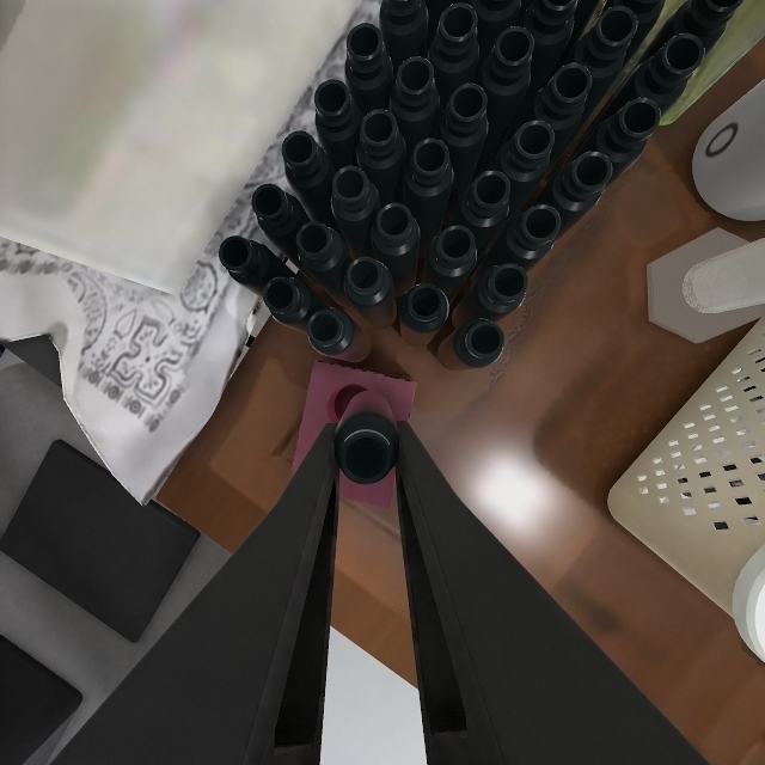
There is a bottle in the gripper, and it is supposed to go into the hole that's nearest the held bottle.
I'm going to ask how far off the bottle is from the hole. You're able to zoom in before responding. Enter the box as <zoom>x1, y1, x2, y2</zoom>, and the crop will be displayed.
<zoom>310, 320, 450, 460</zoom>
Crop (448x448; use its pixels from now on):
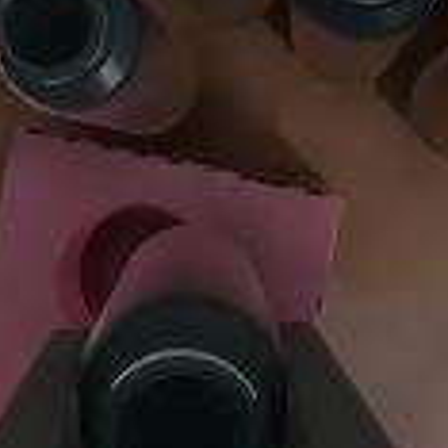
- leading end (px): (189, 292)
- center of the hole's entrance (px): (134, 284)
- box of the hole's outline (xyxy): [55, 204, 214, 364]
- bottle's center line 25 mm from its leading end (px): (187, 330)
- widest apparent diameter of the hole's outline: 161 px
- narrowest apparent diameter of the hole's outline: 158 px
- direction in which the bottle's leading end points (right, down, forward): [-0.04, -0.07, 1.00]
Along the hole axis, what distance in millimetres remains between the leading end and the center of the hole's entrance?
Hard to tell from nearly end-on: probably 0 to 11 mm. A side view would settle it.
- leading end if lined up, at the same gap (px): (130, 286)
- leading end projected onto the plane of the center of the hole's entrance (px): (192, 289)
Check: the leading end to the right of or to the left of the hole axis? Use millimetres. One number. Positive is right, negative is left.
8.3
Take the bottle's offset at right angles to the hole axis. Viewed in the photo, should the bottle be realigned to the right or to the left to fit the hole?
Left
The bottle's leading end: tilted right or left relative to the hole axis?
left
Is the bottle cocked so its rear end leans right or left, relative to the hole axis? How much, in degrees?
6 degrees right
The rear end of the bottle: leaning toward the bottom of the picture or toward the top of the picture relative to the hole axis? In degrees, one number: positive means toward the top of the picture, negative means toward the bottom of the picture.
-3
